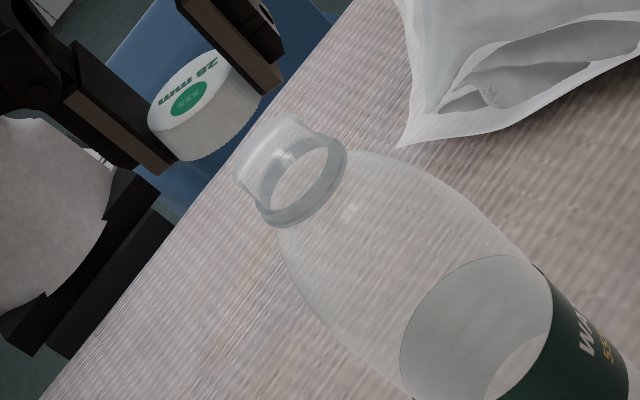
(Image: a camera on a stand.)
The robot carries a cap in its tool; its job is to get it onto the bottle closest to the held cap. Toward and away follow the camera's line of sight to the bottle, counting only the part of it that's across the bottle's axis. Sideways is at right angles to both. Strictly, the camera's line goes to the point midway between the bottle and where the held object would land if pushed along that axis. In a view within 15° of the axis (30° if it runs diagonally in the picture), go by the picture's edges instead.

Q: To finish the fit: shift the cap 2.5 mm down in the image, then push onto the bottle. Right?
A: No. That move goes the wrong way. Swing the cap's back end 4° down in the image, pivoting on its leading end. Shift the cap 2.5 mm up in the image. Then push it straight on.
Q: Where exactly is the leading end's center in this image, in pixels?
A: (219, 119)
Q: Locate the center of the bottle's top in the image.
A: (266, 149)
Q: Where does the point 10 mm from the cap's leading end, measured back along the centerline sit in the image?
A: (195, 93)
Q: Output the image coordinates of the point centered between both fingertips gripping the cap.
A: (200, 97)
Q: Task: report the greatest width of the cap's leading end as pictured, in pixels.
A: 113
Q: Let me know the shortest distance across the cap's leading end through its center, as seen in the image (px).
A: 45
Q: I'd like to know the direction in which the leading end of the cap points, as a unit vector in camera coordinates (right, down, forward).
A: [0.59, 0.63, 0.51]
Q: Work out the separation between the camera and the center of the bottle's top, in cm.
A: 28.1 cm
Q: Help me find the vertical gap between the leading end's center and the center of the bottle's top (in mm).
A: 17.1
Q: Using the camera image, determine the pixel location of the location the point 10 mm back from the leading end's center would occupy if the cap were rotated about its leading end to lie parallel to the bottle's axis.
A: (193, 96)
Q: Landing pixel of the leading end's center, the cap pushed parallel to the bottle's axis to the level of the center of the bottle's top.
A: (260, 156)
